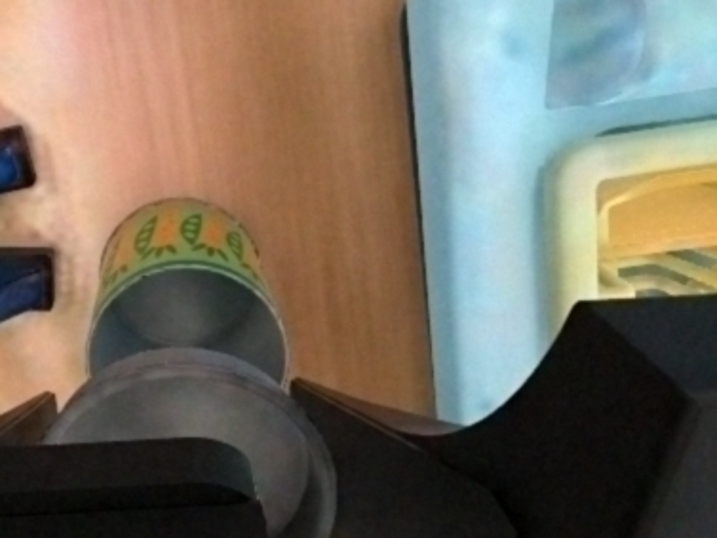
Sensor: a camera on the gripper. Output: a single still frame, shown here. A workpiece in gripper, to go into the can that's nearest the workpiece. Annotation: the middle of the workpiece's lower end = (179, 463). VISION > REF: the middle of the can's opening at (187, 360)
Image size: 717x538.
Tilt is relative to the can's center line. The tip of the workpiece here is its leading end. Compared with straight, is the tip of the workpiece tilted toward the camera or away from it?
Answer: The tip is tilted 3° toward the camera.

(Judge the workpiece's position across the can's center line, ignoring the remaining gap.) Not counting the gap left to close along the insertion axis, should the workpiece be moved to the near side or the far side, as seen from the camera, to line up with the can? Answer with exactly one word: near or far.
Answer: far
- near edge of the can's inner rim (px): (181, 268)

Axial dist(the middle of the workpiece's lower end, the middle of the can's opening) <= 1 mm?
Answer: no
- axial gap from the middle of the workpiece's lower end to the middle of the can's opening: 44.9 mm
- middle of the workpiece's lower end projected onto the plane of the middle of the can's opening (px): (173, 340)
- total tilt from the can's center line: 3°
